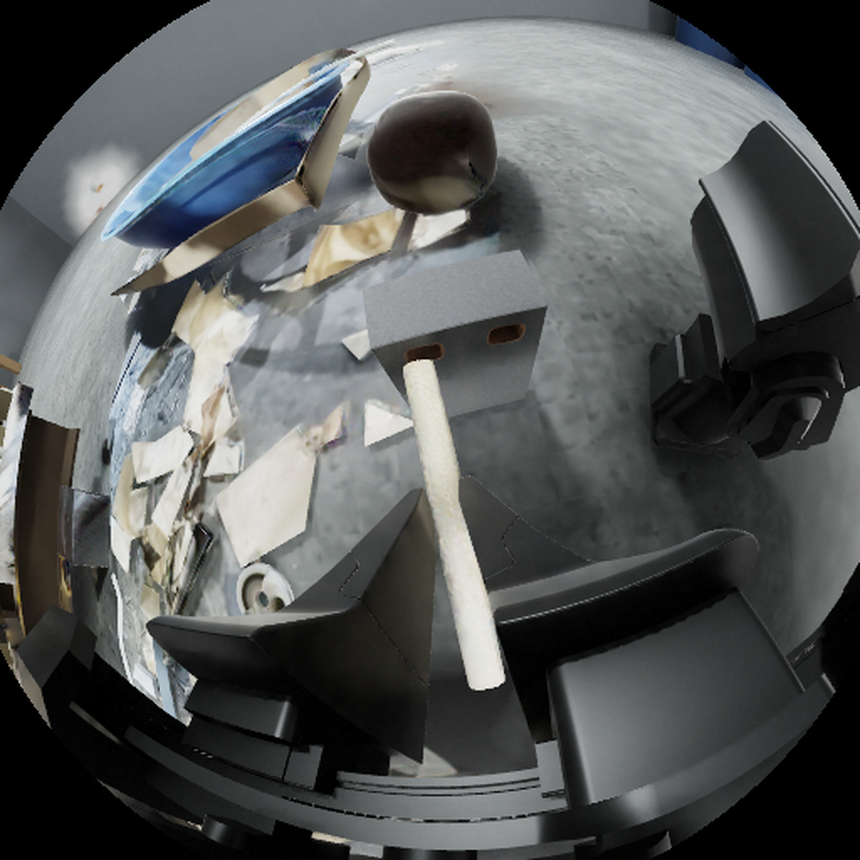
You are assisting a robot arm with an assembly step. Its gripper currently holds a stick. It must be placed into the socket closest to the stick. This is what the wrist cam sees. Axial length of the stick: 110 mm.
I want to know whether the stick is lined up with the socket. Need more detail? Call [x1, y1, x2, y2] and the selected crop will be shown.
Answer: [330, 320, 500, 490]
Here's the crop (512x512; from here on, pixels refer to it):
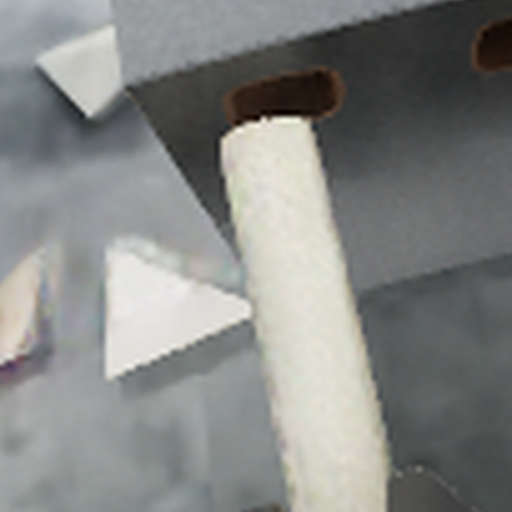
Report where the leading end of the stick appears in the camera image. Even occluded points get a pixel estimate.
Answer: (265, 134)
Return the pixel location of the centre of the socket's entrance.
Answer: (284, 101)
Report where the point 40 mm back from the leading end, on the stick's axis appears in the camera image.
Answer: (336, 460)
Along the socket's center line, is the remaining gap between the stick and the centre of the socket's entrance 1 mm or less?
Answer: No
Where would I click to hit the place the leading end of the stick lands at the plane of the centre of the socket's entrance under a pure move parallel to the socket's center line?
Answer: (255, 90)
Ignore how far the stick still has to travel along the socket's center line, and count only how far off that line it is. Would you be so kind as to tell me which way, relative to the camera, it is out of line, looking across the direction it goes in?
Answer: Toward the camera
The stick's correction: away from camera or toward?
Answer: Away from the camera.
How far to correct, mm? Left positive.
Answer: -3.2 mm
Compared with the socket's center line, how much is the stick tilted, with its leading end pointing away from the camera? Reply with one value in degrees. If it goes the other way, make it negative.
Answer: +1
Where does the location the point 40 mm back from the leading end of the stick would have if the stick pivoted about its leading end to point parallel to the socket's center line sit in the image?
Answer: (336, 462)
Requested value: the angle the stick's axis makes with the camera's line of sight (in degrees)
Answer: 59 deg
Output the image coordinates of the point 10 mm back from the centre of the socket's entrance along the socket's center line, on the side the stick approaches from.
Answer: (300, 170)
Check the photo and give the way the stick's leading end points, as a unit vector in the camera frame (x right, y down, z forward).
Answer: [-0.20, -0.92, 0.33]
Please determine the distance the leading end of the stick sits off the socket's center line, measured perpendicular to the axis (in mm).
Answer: 5.2 mm
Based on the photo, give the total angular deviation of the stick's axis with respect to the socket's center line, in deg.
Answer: 1 deg
